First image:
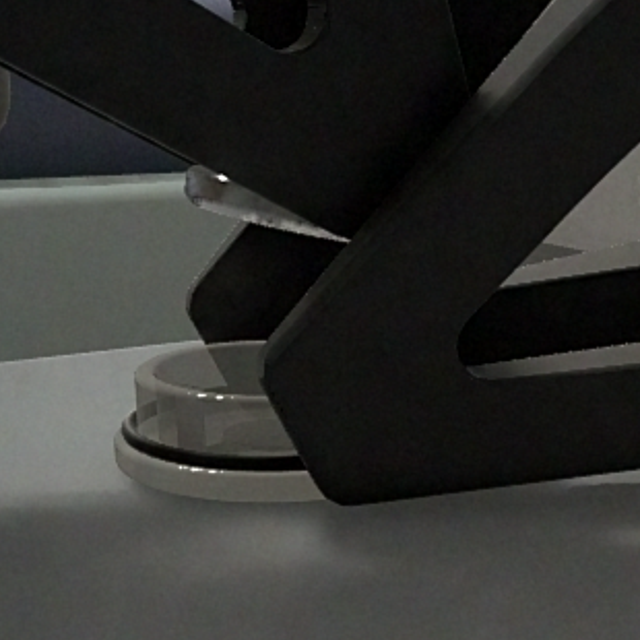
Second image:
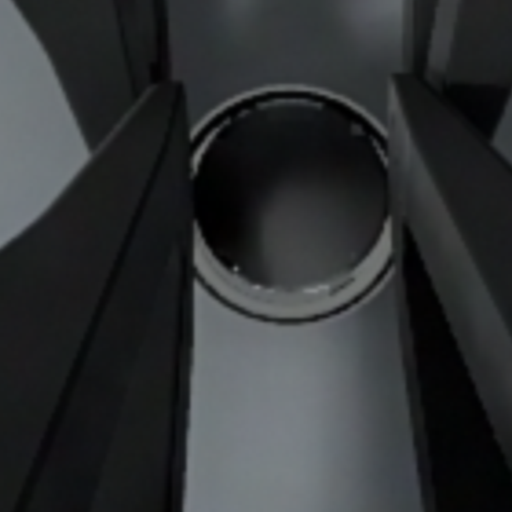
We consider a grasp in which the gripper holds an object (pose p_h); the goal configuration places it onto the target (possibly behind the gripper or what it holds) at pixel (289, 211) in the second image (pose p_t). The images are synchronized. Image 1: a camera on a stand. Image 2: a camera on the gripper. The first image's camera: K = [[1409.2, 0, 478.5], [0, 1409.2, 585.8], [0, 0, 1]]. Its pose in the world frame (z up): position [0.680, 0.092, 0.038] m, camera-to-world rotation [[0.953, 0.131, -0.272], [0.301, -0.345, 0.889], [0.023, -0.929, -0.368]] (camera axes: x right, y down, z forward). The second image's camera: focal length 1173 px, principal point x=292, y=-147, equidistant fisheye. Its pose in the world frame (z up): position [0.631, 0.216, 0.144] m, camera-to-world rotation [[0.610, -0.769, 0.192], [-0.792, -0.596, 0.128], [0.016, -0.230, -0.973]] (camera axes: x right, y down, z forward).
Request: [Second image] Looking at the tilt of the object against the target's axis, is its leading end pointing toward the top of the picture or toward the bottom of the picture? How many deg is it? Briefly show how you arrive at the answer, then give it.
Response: Leading end at x=291, y=198
10 mm back along its center line: x=291, y=182
If it were straight, that would be at x=292, y=204
The difference has a component of 21.5 px toward the top of the picture
At about 10.42 px/mm, that's 21.5 / 10.42 = 2.1 mm
Its back end leans asin(2.1 / 10) = 12° that way, so its leading end points toward the bottom of the picture
=> 12° down

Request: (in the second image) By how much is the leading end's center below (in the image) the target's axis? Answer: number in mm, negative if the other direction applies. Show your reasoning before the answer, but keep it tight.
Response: Leading end at x=291, y=198, target at x=289, y=211
Gap along the axis ≈ 12.7 mm
Pushed straight on, it lands at x=289, y=191
Its miss has a component of 20.0 px toward the top of the picture
Scale that way ≈ 8.67 px/mm
Offset = 20.0 / 8.67 = 2.3 mm
=> -2.3

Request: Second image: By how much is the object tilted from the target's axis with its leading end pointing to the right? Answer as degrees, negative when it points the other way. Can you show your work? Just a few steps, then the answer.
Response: Leading end at x=291, y=198
10 mm back along its center line: x=291, y=182
If it were straight, that would be at x=292, y=204
The difference has a component of 1.6 px to the left
At about 10.59 px/mm, that's 1.6 / 10.59 = 0.2 mm
Its back end leans asin(0.2 / 10) = 1° that way, so its leading end points to the right
=> 1

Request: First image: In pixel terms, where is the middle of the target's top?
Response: x=274, y=366

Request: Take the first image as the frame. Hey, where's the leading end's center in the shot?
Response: x=295, y=224

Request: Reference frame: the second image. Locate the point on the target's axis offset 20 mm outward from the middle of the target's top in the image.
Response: x=292, y=226

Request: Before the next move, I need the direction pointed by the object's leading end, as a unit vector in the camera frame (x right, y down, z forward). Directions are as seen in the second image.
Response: [0.00, 0.43, 0.90]

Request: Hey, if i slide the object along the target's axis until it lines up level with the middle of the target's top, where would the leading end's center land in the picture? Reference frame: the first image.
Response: x=299, y=364
